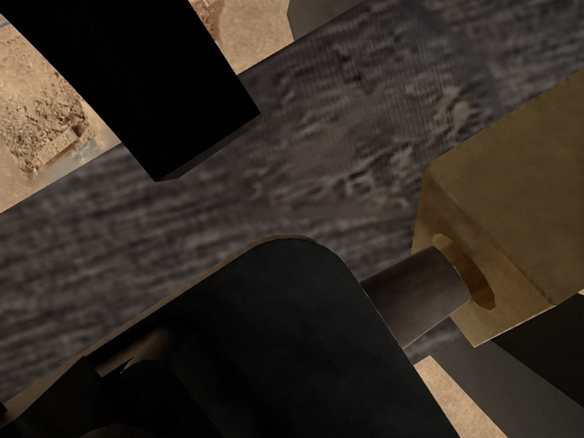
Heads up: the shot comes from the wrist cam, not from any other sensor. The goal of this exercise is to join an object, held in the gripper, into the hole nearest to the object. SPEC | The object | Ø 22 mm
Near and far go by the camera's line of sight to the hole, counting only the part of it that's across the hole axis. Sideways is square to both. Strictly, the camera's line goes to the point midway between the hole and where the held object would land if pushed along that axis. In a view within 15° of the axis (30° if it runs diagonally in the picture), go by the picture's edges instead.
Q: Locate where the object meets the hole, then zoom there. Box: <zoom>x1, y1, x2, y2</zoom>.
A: <zoom>360, 110, 570, 320</zoom>
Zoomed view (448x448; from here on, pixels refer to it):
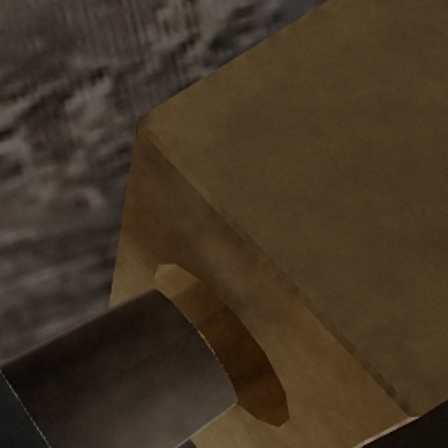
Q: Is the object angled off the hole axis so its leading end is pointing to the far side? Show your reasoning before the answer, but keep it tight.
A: If it were straight, the object would be seen about 73° from end-on
It's seen about 79° from end-on
Its tail end leans 79 - 73 = 6° to the far side, so its leading end points to the near side
Answer: no
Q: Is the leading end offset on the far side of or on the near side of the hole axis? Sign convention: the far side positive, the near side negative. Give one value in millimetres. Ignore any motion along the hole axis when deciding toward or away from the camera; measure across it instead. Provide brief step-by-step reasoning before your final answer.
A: Leading end at [204, 336], hole at [216, 343]
Gap along the axis ≈ 3.1 mm
Pushed straight in, it lands at [224, 324]
Its miss has a component of 18.0 px to the near side
Scale that way ≈ 2.41 px/mm
Offset = 18.0 / 2.41 = 7.5 mm
Answer: -7.5
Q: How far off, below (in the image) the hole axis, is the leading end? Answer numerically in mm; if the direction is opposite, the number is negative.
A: -1.5
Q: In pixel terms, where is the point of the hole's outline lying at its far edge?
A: [193, 357]
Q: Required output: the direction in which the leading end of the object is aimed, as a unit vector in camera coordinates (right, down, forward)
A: [0.83, -0.55, -0.09]
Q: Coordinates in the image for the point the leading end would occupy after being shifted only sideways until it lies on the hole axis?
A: [197, 355]
